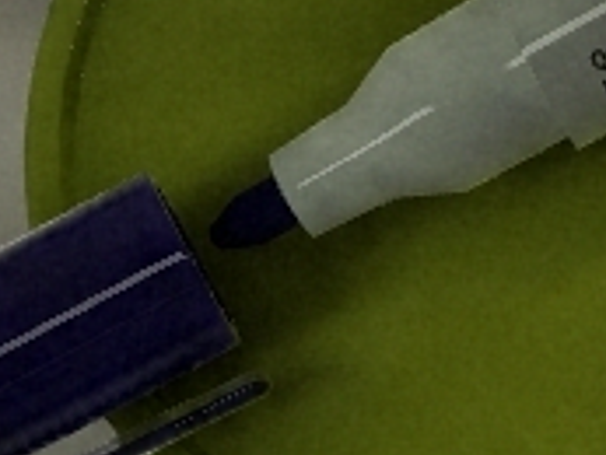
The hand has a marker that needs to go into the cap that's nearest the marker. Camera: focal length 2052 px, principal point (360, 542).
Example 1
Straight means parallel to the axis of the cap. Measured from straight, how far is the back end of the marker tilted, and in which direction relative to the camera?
11°, toward the camera
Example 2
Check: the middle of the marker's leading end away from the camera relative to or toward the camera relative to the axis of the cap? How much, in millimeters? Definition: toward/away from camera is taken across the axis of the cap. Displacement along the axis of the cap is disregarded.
Hard to tell from this view: somewhere between 10.0 mm toward and 20.0 mm away. A closer look or another angle would help.
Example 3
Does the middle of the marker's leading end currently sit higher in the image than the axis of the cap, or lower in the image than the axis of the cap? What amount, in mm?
higher, 0.4 mm
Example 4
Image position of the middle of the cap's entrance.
(194, 256)
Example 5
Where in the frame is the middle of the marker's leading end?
(210, 242)
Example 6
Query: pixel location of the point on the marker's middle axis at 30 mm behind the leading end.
(549, 51)
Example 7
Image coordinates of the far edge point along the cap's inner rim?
(197, 254)
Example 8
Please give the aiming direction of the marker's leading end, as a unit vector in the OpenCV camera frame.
[-0.87, 0.45, 0.22]
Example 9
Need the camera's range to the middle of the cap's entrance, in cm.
16.5 cm
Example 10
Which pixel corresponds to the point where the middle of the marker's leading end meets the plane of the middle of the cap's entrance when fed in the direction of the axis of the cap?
(191, 252)
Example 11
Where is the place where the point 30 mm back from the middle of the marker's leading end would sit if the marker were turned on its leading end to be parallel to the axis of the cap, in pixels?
(548, 59)
